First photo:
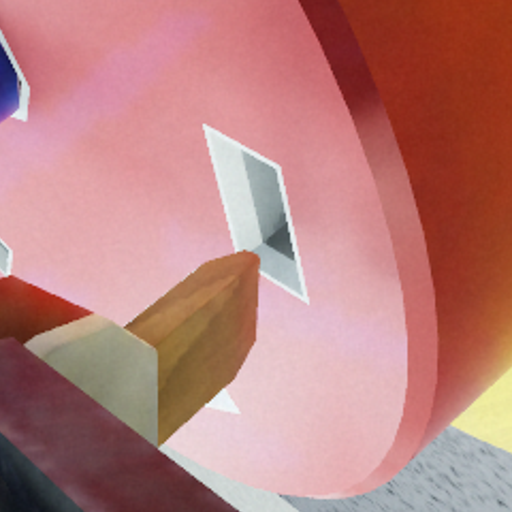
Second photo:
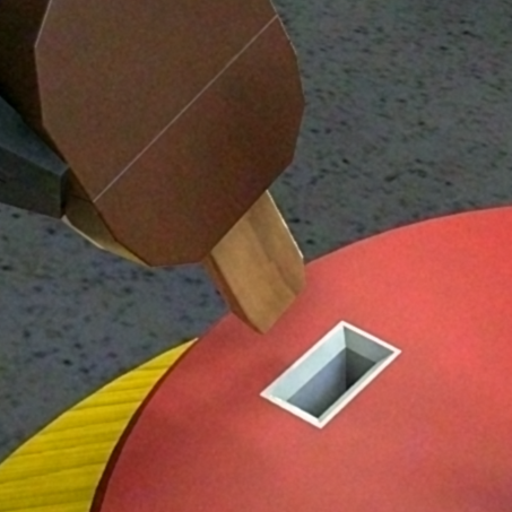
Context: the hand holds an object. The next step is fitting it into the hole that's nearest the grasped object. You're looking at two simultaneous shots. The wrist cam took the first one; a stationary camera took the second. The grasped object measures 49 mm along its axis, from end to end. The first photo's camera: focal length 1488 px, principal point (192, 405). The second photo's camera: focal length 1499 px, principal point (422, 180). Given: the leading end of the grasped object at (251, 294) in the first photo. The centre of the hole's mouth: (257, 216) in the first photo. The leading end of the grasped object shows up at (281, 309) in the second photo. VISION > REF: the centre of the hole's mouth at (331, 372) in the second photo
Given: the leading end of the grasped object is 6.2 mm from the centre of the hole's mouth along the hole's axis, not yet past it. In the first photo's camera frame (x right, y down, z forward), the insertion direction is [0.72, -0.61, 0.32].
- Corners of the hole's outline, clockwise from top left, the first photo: (215, 139), (272, 171), (297, 288), (244, 255)
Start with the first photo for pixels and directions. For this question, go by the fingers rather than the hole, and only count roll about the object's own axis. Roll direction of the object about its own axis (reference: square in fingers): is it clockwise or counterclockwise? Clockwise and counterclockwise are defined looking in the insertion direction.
Clockwise
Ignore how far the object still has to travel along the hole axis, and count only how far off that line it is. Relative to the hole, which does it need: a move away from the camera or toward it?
away
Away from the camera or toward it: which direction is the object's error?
Toward the camera.
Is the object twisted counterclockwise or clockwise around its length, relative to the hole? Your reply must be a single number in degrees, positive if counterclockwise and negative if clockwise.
-3
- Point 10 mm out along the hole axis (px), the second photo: (331, 301)
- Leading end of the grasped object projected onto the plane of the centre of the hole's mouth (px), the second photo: (283, 352)
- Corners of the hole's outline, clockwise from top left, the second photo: (274, 393), (344, 330), (387, 352), (318, 417)
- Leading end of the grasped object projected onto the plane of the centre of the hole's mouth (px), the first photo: (313, 243)
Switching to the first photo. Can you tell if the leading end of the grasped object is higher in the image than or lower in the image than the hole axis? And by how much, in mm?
Lower, 4.1 mm
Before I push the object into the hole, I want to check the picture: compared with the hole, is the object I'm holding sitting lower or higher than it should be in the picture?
lower
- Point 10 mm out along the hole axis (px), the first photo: (158, 296)
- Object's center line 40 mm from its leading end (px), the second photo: (111, 10)
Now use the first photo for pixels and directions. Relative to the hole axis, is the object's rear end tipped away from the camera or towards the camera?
Towards
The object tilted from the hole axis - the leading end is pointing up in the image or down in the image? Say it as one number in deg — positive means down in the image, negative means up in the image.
0
